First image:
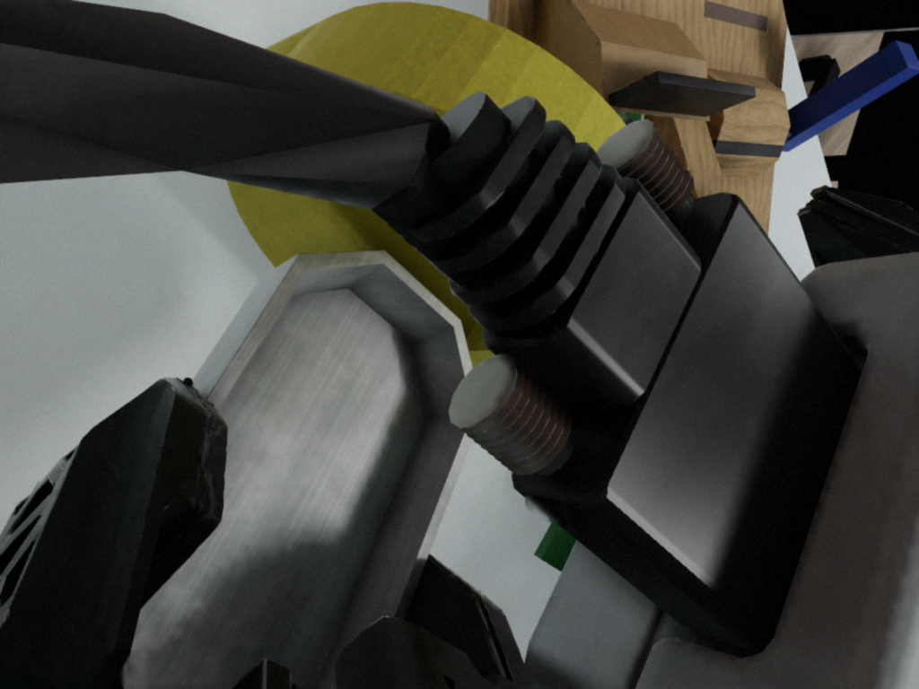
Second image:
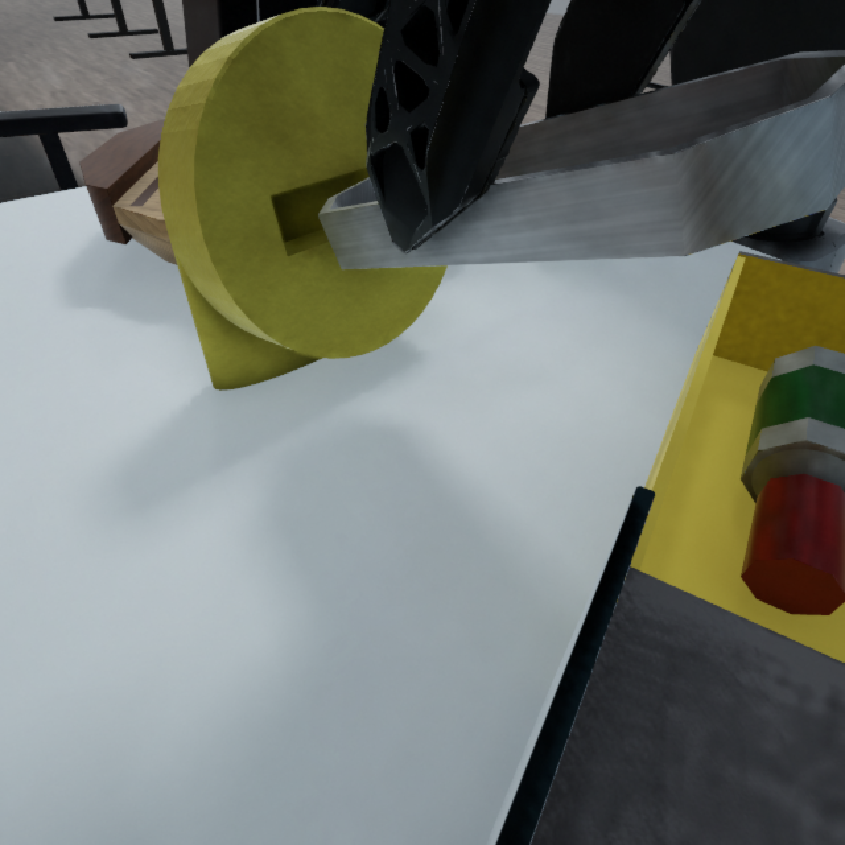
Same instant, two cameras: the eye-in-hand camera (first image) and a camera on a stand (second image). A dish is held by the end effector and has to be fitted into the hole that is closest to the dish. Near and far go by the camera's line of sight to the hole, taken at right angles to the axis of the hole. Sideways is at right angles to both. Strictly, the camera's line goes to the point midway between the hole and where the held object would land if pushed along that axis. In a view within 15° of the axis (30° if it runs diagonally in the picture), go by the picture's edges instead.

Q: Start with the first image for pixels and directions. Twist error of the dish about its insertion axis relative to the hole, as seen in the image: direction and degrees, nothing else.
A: counterclockwise 8°
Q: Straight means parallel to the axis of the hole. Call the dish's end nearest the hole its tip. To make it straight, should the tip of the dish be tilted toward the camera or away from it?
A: The tip should be tilted 6° toward the camera.
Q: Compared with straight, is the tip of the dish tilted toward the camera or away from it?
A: The tip is tilted 6° away from the camera.
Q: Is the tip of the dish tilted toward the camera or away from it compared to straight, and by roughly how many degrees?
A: Away from the camera, 6°
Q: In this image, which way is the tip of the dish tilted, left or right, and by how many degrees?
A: Left, 4 degrees
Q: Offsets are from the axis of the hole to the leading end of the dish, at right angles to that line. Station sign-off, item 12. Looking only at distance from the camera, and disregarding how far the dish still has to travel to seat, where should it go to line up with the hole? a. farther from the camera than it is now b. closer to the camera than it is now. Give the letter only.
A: b
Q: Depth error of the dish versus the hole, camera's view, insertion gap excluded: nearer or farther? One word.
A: farther
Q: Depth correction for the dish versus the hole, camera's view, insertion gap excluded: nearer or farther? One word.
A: nearer
